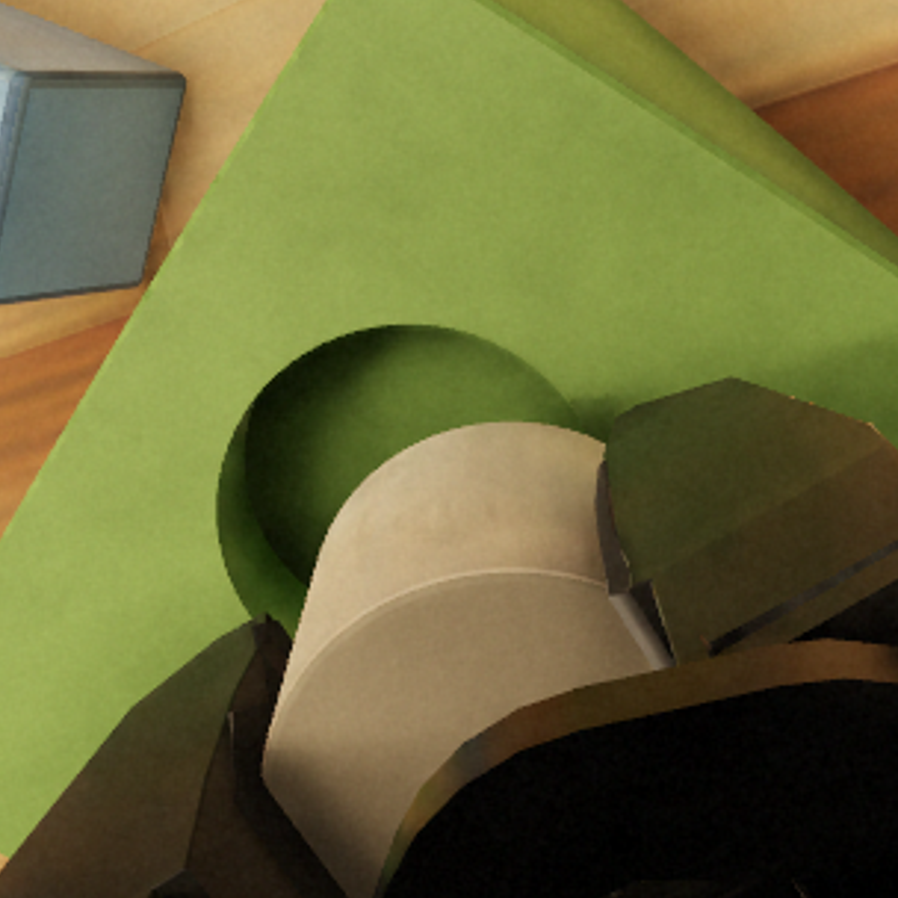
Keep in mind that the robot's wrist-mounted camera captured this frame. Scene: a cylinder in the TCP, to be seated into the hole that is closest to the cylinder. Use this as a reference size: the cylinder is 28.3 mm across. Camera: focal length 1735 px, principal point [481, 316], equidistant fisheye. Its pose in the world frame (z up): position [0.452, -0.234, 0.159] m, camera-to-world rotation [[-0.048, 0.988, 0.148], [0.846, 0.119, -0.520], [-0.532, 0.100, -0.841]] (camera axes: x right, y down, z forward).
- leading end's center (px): [510, 609]
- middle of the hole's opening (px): [409, 517]
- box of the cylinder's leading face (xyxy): [312, 419, 706, 783]
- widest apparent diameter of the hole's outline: 389 px
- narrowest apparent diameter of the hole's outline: 373 px
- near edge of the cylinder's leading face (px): [512, 419]
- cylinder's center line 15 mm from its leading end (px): [511, 698]
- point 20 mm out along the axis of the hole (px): [400, 598]
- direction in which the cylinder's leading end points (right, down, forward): [0.01, -0.22, 0.98]
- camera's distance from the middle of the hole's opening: 13.0 cm
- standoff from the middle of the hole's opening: 7.6 mm
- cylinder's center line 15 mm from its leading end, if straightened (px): [516, 683]
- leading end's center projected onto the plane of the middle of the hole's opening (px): [507, 578]

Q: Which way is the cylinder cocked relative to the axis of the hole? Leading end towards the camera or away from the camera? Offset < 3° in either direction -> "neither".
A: towards

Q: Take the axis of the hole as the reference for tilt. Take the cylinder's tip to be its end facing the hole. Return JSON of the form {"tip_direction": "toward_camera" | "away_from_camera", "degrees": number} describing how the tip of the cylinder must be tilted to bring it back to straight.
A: {"tip_direction": "away_from_camera", "degrees": 4.0}

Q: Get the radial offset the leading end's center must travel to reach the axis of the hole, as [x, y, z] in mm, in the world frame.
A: [-4.4, -6.3, 4.1]

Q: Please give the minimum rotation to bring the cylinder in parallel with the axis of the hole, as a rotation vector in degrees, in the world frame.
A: [-1, -3, 2]

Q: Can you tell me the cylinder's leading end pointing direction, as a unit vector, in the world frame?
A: [-0.07, -0.52, -0.85]

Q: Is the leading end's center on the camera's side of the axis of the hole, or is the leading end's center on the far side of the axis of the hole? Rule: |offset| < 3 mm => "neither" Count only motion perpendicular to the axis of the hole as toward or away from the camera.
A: far side

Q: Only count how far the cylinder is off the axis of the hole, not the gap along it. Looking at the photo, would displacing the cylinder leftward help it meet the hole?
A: Yes
